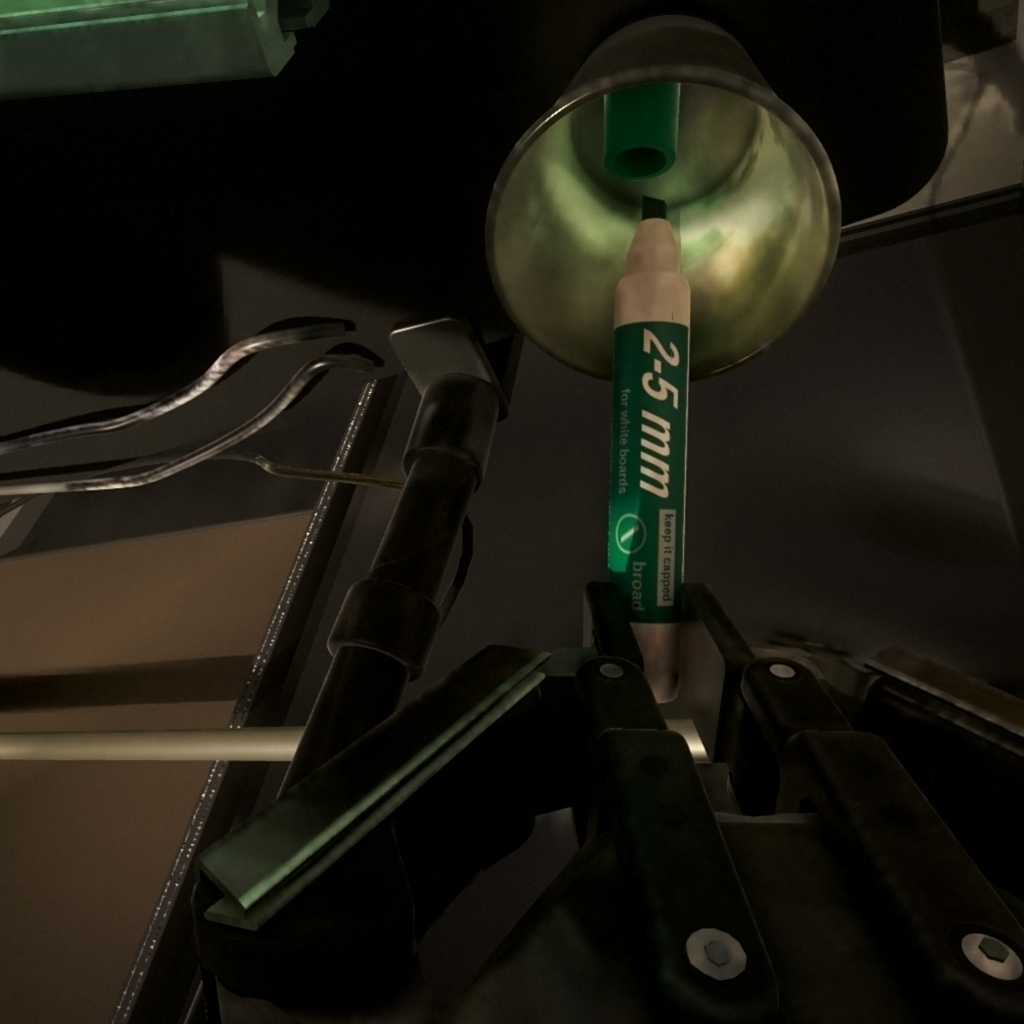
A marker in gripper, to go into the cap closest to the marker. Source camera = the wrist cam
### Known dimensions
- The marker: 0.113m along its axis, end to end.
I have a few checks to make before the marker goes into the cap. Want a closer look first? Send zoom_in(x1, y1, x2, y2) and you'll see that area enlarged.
zoom_in(530, 150, 750, 370)
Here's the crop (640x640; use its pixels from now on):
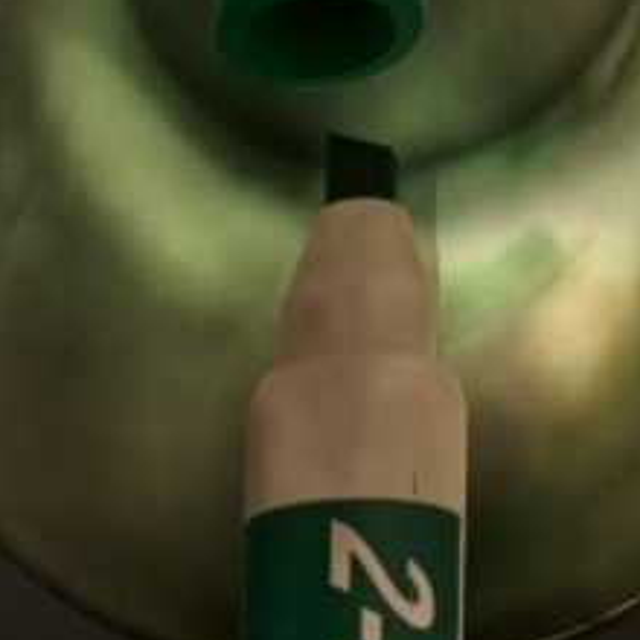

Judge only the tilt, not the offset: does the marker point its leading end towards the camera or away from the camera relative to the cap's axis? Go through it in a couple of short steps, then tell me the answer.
Leading end at [354, 133]
30 mm back along its center line: [345, 517]
If it were straight, that would be at [351, 510]
The difference has a component of 7.9 px away from the camera
At about 4.18 px/mm, that's 7.9 / 4.18 = 1.9 mm
Its tail end leans asin(1.9 / 30) = 4° that way, so its leading end points towards the camera
=> towards

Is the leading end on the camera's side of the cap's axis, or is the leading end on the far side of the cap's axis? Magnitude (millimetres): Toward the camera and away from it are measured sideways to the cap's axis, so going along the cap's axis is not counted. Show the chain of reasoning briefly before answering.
Leading end at [354, 133], cap at [318, 36]
Gap along the axis ≈ 8.7 mm
Pushed straight in, it lands at [355, 26]
Its miss has a component of 7.4 px towards the camera
Scale that way ≈ 6.89 px/mm
Offset = 7.4 / 6.89 = 1.1 mm
=> camera's side, 1.1 mm
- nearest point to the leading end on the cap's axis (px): [317, 142]
